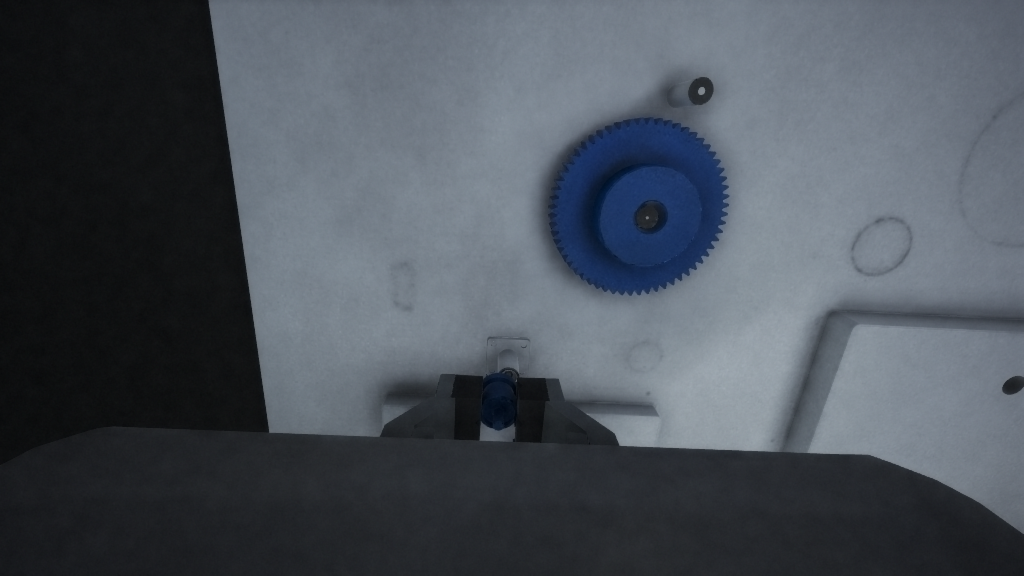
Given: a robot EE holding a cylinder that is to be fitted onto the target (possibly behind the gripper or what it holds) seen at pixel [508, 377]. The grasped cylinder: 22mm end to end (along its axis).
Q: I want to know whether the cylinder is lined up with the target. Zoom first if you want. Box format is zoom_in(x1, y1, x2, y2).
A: zoom_in(460, 340, 570, 450)
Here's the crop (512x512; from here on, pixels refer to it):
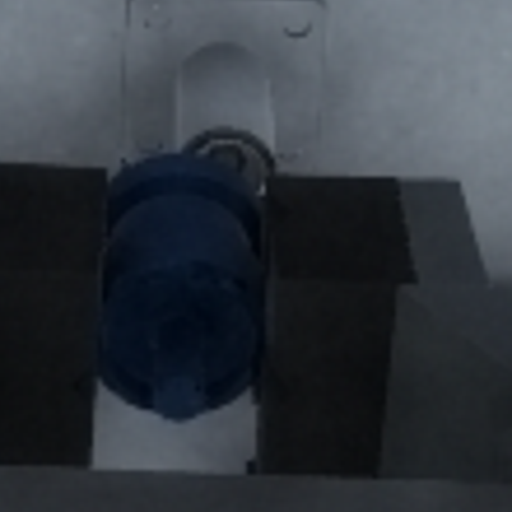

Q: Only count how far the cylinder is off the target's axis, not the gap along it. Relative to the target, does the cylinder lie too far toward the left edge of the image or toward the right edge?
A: It lies too far toward the left edge.

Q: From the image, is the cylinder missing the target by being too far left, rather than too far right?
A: Yes

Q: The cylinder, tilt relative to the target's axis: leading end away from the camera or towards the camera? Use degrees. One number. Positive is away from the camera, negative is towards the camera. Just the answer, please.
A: 1.2

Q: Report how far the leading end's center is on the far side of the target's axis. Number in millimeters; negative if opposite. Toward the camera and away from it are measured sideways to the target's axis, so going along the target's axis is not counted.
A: 1.8

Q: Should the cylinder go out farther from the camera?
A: No

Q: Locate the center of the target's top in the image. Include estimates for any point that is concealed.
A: [226, 176]

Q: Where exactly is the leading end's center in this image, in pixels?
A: [178, 229]

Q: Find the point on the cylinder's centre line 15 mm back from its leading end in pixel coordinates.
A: [177, 340]

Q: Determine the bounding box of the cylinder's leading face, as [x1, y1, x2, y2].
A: [87, 149, 268, 307]

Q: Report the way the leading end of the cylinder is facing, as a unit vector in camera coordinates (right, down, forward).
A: [-0.03, -0.31, 0.95]

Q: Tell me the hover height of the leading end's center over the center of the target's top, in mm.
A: 4.8

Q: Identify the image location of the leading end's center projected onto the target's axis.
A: [227, 208]

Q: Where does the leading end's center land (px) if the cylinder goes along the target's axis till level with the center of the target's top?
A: [178, 196]
